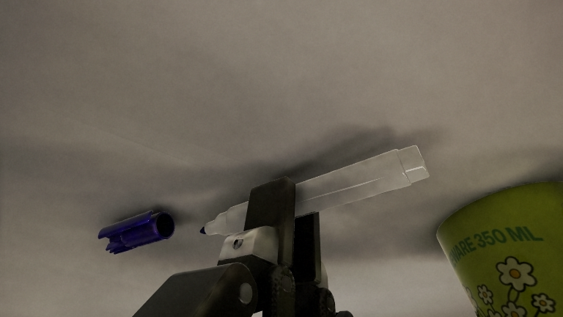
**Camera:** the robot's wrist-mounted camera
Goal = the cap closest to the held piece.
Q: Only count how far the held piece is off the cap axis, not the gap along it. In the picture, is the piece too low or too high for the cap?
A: It's too low in the picture.
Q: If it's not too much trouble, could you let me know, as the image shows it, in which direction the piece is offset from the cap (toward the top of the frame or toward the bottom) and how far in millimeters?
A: Toward the bottom of the frame, 9.1 mm
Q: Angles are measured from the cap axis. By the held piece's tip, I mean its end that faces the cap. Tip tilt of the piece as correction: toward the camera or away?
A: As correction, the tip should be tilted 14° toward the camera.
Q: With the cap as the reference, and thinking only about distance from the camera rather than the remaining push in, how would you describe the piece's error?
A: Further from the camera than the target
